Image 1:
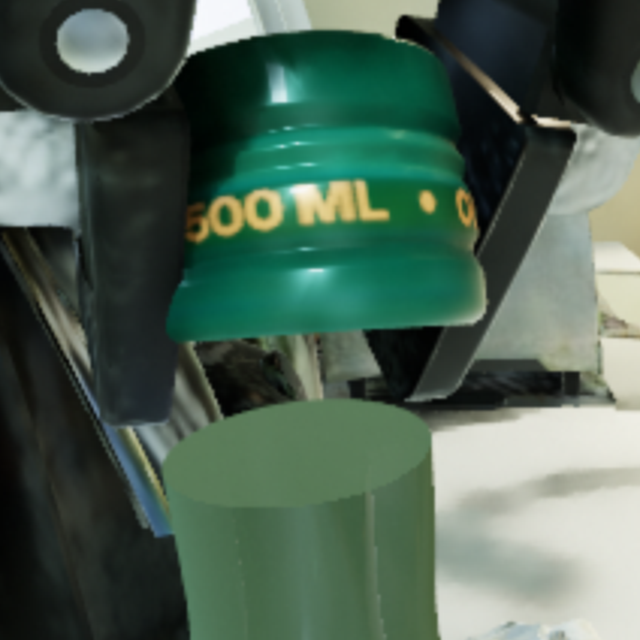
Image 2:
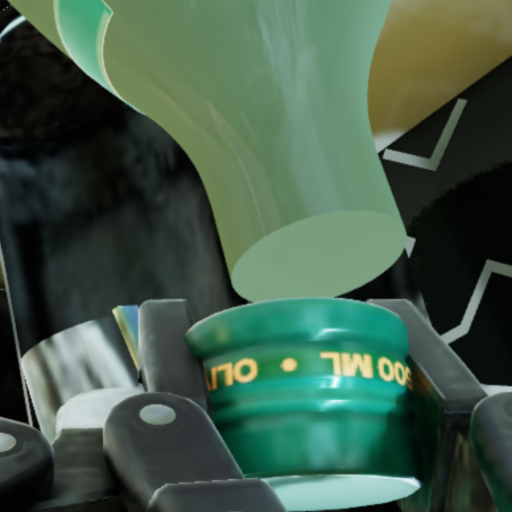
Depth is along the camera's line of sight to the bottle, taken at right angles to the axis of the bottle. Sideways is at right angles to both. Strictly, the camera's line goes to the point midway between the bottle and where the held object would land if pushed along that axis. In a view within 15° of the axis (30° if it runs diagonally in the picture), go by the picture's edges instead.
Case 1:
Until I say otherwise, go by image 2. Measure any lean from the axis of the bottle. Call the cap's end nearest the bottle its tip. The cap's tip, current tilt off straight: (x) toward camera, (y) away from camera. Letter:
x

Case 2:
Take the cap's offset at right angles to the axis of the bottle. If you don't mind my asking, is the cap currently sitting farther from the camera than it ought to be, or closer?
farther

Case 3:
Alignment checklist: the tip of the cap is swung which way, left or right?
right

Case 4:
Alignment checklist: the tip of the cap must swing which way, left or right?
left

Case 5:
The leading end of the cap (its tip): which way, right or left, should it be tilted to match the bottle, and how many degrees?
Left, 11°

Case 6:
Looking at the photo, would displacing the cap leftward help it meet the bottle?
No
